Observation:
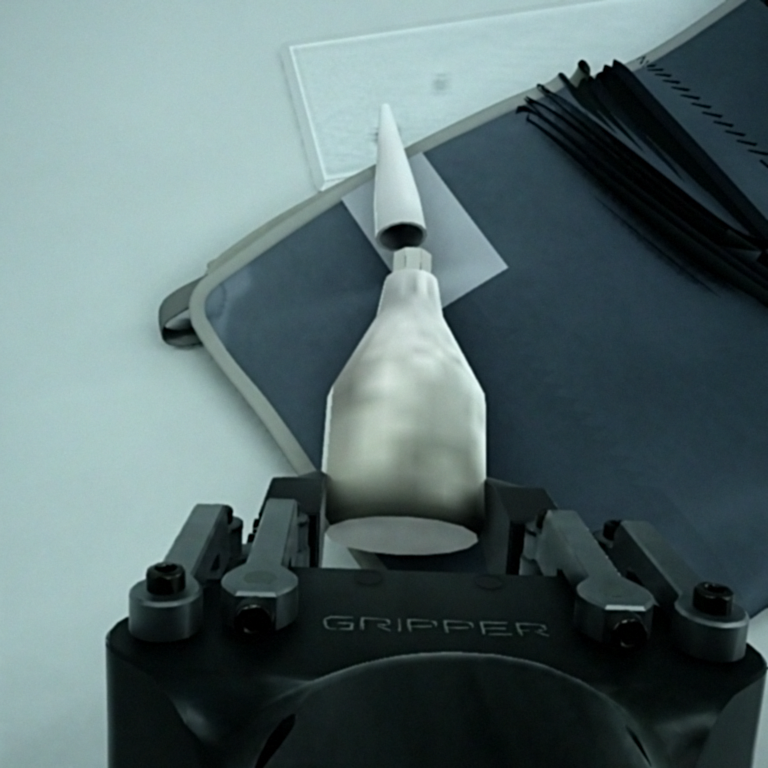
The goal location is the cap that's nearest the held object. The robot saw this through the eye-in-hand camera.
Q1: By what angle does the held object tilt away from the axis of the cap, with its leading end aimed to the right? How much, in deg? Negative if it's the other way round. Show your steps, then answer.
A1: Leading end at x=412, y=257
50 mm back along its center line: x=406, y=411
If it were straight, that would be at x=432, y=411
The difference has a component of 26.1 px to the left
At about 3.64 px/mm, that's 26.1 / 3.64 = 7.2 mm
Its back end leans asin(7.2 / 50) = 8° that way, so its leading end points to the right
Answer: 8
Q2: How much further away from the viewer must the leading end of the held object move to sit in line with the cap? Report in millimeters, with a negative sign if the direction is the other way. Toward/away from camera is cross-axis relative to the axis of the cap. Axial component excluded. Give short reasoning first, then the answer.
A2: Leading end at x=412, y=257, cap at x=401, y=236
Gap along the axis ≈ 7.4 mm
Pushed straight in, it lands at x=409, y=237
Its miss has a component of 1.4 px away from the viewer
Scale that way ≈ 1.87 px/mm
Offset = 1.4 / 1.87 = 0.7 mm
Answer: -0.7
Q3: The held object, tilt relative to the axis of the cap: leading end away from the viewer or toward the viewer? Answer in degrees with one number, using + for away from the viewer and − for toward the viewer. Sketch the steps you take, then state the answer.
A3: If it were straight, the held object would be seen about 58° from end-on
It's seen about 57° from end-on
Its back end leans 58 - 57 = 1° toward the viewer, so its leading end points away from the viewer
Answer: 1
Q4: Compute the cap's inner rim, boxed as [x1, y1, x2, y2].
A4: [379, 223, 423, 249]
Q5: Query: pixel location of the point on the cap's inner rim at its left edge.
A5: x=379, y=240
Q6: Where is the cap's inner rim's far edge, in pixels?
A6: x=403, y=249
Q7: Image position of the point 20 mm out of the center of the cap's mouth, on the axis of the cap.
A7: x=408, y=294
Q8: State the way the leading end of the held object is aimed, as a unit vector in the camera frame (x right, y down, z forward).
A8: [0.05, -0.91, 0.41]
